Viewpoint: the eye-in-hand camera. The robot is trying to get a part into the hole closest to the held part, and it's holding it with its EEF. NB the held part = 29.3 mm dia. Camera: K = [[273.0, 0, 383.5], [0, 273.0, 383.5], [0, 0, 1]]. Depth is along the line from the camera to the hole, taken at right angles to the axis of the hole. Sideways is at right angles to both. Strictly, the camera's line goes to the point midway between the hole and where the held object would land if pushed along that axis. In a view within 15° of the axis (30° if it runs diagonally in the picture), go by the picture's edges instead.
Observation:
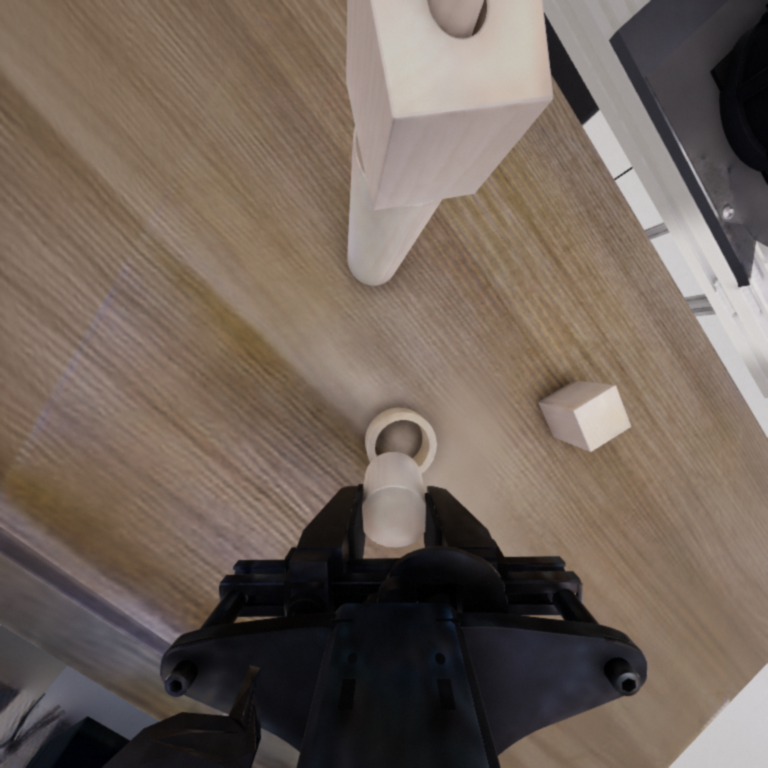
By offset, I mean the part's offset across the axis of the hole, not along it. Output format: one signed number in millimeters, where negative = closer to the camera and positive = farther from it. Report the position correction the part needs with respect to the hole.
-4.6
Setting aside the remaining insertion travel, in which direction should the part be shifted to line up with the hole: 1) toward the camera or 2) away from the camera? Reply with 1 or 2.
1
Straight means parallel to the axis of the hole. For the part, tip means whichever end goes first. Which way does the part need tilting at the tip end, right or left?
Left
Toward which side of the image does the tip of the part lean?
Right
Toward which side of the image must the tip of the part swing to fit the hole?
Left
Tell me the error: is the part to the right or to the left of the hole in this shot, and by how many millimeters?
To the left, 12.3 millimeters
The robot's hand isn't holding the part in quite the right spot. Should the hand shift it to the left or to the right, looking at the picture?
It should shift it to the right.
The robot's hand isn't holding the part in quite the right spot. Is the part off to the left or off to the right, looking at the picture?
It's off to the left.
